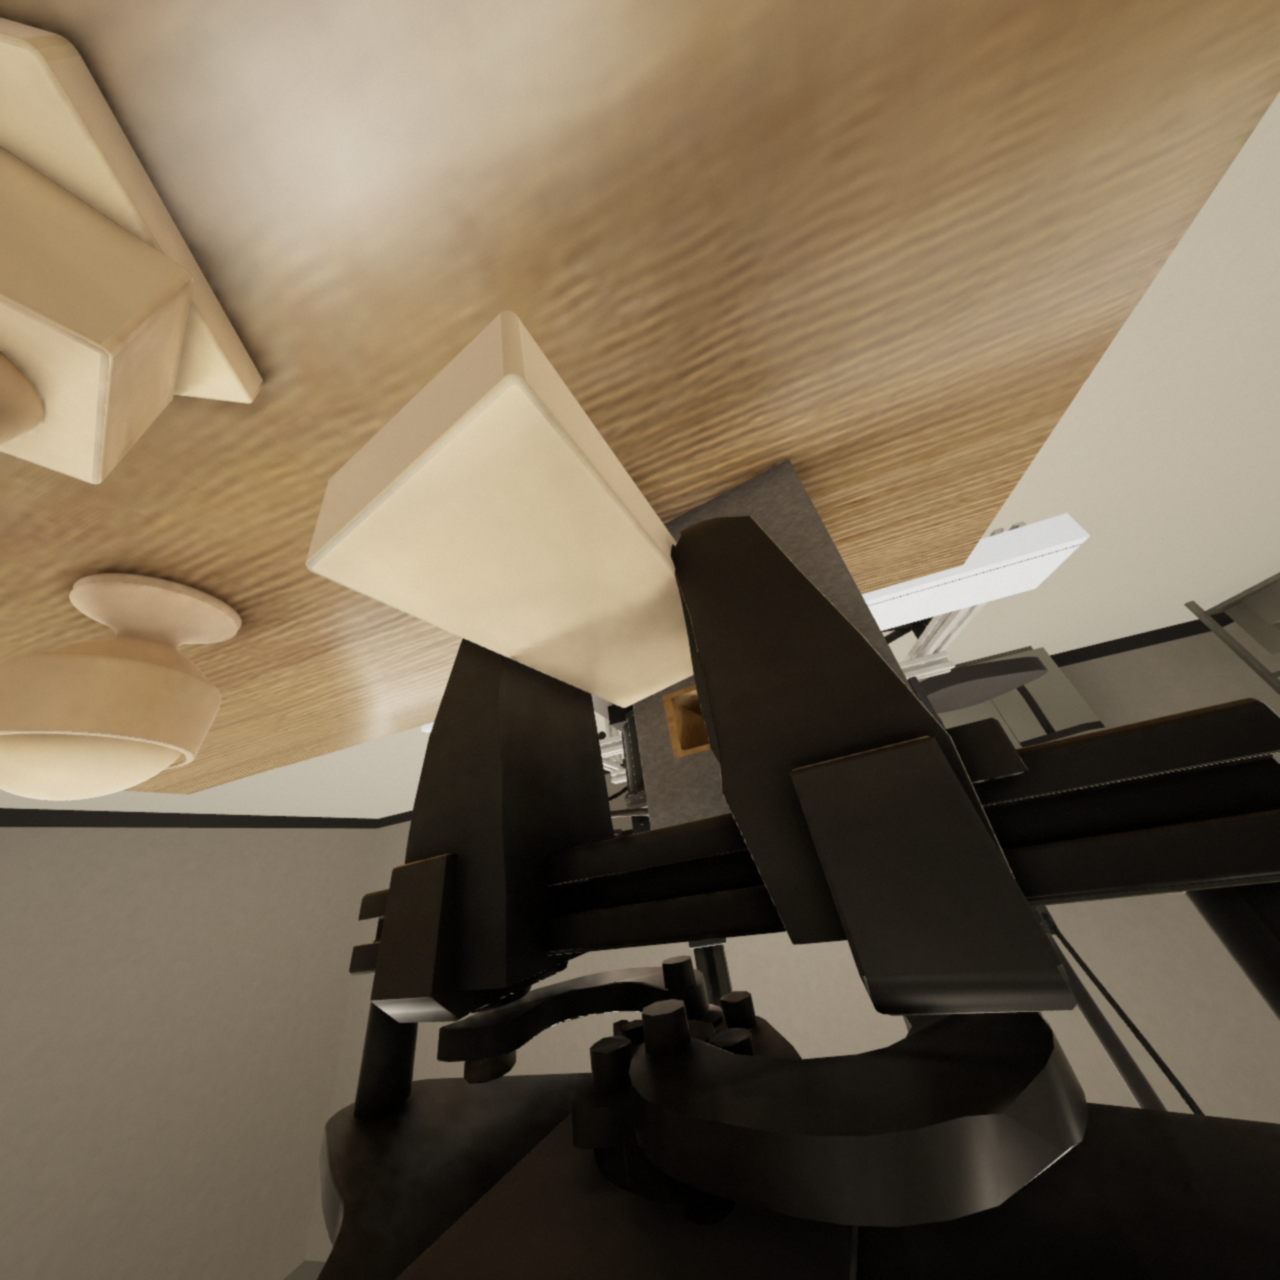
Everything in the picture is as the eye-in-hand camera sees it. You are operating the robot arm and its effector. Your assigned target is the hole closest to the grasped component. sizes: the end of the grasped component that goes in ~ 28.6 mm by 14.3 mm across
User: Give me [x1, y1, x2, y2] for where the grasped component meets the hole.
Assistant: [250, 280, 940, 970]
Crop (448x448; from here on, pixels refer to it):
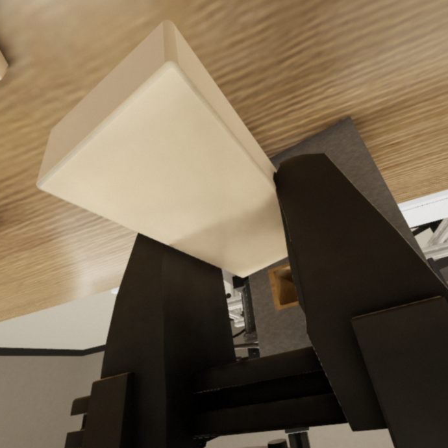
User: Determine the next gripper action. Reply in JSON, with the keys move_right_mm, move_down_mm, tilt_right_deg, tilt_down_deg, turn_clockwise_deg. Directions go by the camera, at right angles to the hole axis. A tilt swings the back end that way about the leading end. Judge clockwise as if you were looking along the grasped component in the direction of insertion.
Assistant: {"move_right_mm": 0.2, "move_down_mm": 4.0, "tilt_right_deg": 0, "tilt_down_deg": 0, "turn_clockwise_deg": 8}
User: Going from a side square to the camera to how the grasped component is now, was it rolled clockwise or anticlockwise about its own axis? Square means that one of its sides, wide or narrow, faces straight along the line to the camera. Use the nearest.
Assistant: Clockwise
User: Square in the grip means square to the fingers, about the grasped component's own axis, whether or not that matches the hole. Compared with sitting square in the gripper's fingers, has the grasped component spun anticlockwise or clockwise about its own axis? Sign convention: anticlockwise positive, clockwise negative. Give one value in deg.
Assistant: 7
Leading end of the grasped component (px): (273, 243)
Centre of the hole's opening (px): (307, 278)
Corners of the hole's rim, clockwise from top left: (273, 271), (335, 250), (348, 287), (280, 306)
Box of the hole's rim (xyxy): [273, 250, 348, 306]
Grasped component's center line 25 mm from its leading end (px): (233, 211)
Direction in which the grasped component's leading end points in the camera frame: [0.48, 0.37, 0.80]
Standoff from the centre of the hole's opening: 0.0364 m
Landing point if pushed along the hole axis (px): (306, 270)
